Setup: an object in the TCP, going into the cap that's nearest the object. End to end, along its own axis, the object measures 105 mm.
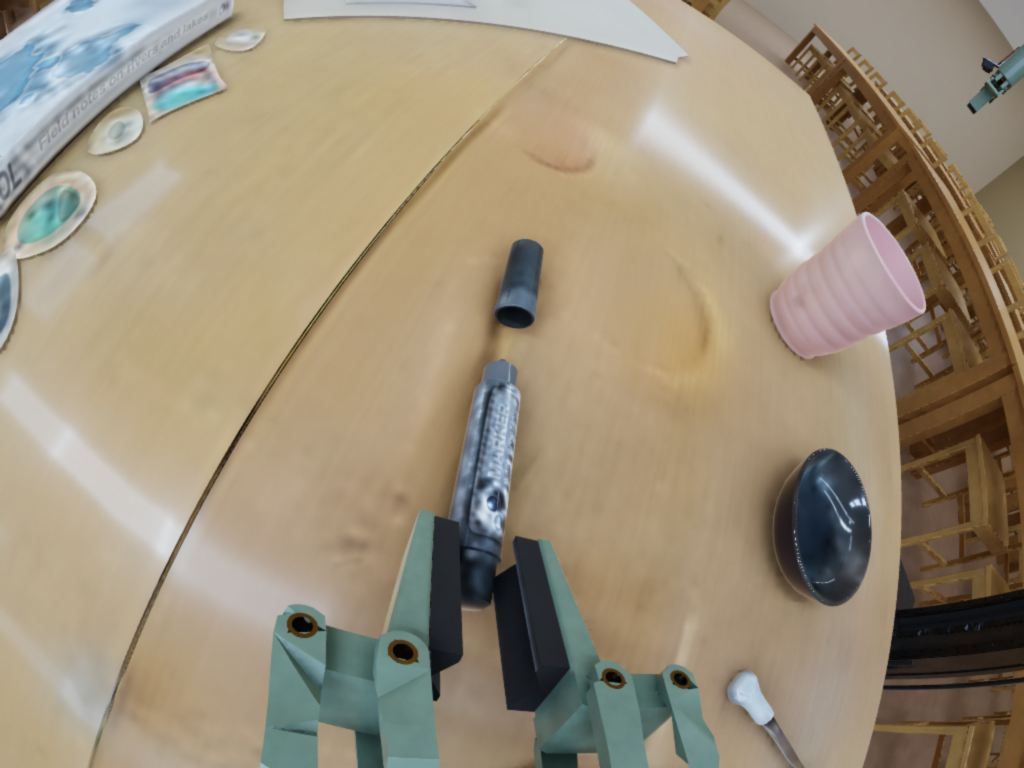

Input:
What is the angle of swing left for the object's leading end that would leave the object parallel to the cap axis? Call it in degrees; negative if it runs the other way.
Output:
-1
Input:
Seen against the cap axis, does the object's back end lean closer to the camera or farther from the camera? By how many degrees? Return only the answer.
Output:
Closer, 15°
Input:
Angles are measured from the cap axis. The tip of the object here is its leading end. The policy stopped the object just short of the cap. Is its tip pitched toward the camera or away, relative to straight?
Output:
Its tip is pitched away from the camera.
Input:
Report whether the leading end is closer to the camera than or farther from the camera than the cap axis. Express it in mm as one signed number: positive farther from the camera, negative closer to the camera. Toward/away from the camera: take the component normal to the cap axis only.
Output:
+1.9
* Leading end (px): (503, 360)
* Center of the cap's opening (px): (514, 317)
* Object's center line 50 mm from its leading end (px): (487, 458)
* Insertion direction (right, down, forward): [0.15, -0.88, 0.44]
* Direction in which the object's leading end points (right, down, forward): [0.10, -0.75, 0.65]
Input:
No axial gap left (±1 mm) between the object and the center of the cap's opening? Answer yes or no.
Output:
No
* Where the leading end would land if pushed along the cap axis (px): (510, 319)
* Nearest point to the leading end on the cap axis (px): (506, 358)
